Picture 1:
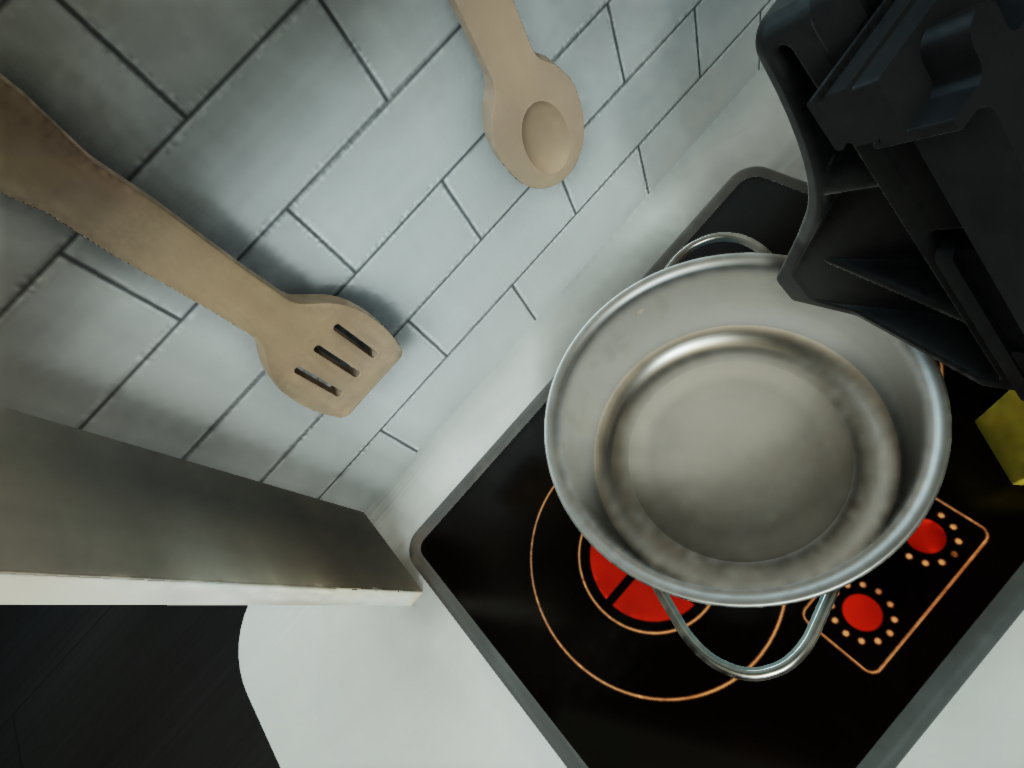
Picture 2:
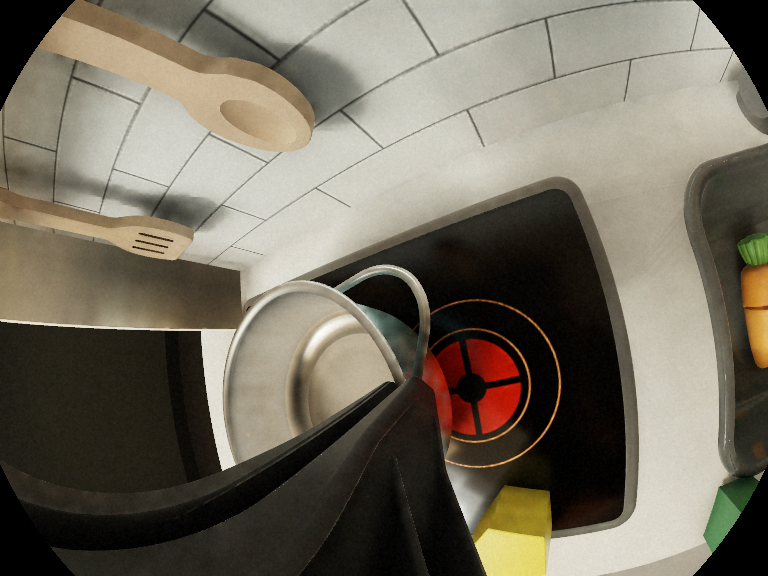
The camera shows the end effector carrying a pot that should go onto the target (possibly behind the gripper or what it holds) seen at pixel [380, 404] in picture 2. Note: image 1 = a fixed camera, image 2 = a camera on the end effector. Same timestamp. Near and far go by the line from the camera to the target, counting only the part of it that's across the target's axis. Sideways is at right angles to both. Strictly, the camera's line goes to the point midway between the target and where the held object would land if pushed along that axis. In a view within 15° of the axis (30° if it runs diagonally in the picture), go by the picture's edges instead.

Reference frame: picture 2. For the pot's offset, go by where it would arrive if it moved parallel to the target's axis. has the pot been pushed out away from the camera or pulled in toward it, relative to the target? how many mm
pushed out away from the camera, 1 mm
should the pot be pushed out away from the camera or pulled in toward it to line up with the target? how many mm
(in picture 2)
pulled in toward the camera, 1 mm
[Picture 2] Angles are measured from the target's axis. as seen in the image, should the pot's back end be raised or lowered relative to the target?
it should be lowered.
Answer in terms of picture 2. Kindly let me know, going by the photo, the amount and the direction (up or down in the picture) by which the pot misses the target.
Up, 2 mm
